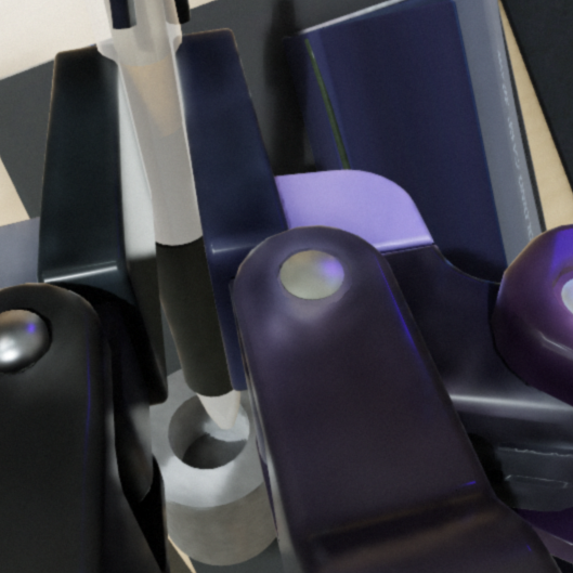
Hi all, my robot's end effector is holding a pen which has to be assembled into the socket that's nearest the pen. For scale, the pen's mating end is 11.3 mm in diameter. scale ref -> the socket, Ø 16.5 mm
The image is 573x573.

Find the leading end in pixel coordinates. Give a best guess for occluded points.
(226,421)
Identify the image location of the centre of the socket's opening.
(208,429)
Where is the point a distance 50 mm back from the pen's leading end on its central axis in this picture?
(187,246)
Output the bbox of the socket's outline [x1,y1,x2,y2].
[167, 392, 249, 469]
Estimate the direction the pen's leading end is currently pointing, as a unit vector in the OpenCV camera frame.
[0.07, 0.71, 0.70]
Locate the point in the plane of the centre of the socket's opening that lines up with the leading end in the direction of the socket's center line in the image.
(227,428)
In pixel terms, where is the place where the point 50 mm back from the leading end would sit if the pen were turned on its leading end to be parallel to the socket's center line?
(197,270)
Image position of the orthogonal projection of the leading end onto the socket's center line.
(207,422)
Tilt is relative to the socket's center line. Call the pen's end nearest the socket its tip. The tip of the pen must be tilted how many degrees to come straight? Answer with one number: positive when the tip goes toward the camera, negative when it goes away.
-6°
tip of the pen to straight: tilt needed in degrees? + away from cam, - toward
+6°
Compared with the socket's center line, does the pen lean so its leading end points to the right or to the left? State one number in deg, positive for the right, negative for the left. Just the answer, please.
1
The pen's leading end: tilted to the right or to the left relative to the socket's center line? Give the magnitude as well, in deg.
right, 1°
